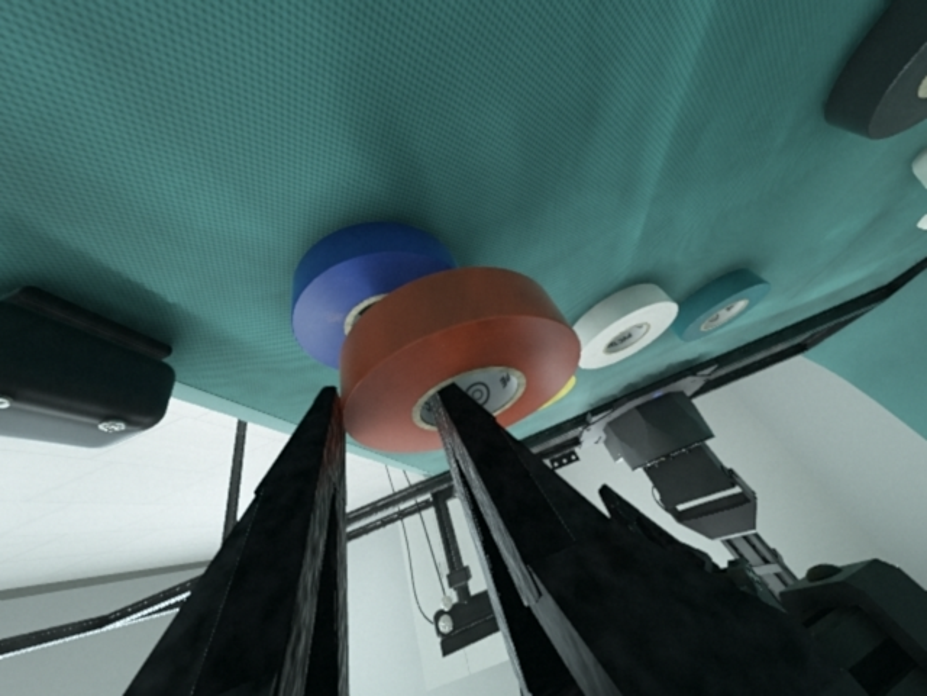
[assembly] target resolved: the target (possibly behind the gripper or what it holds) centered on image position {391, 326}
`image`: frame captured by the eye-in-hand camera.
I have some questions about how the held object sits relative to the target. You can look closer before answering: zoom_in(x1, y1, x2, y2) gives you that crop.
zoom_in(140, 60, 610, 530)
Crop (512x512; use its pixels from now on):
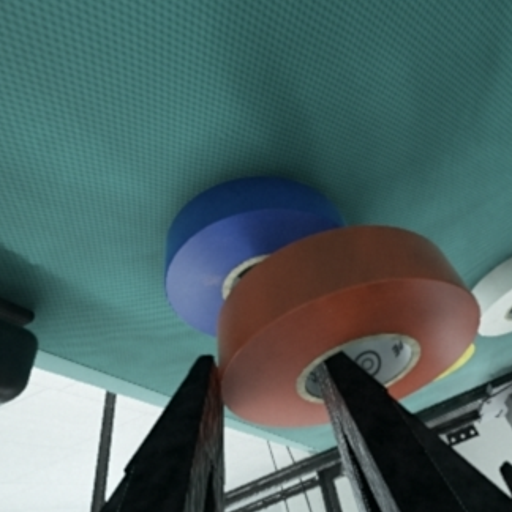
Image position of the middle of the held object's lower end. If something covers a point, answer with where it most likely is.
[342, 322]
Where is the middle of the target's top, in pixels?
[274, 290]
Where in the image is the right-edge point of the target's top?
[362, 265]
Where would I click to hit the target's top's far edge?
[293, 336]
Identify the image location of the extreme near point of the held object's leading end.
[327, 228]
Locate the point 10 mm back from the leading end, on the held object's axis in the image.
[351, 347]
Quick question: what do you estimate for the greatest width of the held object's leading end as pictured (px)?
242
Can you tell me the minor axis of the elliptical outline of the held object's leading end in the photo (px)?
144
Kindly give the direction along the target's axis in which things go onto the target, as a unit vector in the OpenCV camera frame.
[-0.32, -0.78, 0.54]
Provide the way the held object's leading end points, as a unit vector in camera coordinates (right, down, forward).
[-0.29, -0.76, 0.58]
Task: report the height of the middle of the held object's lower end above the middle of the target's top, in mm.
28.7
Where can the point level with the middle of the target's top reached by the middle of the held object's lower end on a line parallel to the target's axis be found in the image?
[319, 261]
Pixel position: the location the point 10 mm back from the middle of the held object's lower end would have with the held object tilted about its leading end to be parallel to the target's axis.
[352, 347]
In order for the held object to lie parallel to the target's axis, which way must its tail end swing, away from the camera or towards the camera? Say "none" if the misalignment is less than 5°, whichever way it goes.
none
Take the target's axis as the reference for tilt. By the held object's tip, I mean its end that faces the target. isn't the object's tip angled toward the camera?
no
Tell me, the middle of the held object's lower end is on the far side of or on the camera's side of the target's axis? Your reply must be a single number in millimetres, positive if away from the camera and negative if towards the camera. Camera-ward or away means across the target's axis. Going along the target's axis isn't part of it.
-8.5
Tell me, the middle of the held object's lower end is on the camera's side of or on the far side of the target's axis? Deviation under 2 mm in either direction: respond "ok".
Camera's side
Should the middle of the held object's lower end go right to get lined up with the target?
No
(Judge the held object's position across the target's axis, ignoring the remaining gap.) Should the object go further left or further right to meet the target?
left
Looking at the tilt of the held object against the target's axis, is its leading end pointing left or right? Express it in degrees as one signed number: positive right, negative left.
1
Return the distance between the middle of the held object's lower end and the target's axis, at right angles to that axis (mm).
21.5
